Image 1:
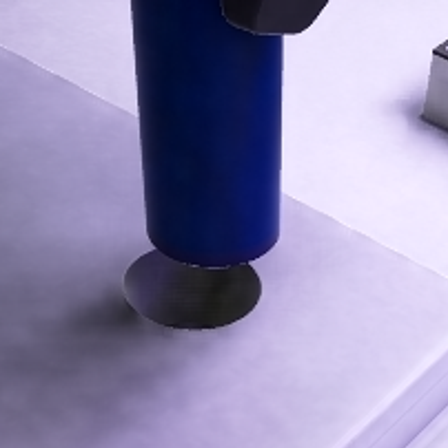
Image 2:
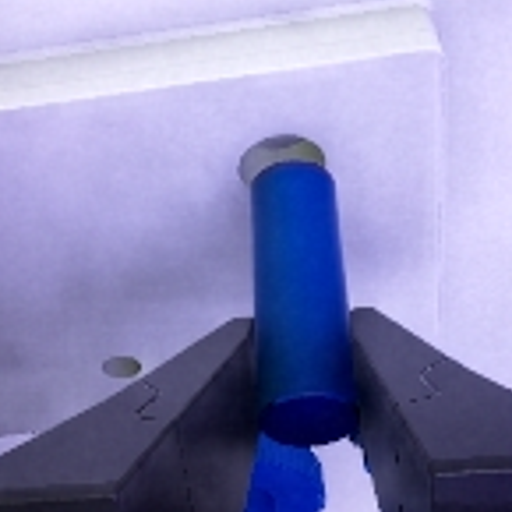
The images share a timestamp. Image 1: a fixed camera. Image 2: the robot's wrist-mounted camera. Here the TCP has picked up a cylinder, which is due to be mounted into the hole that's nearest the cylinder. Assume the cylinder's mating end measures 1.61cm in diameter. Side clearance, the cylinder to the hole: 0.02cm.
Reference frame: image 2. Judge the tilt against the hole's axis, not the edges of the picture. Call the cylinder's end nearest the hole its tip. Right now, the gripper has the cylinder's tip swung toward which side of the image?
Right
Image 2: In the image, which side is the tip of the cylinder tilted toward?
Right
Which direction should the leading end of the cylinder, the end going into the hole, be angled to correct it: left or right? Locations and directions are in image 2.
left
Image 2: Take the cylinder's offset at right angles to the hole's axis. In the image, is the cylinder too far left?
No
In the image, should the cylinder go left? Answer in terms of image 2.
Yes
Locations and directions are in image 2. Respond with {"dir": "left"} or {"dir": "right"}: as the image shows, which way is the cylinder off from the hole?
{"dir": "right"}
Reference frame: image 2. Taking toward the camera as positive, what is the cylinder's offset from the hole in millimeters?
2.1 mm
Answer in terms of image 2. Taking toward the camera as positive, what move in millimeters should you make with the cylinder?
-2.1 mm
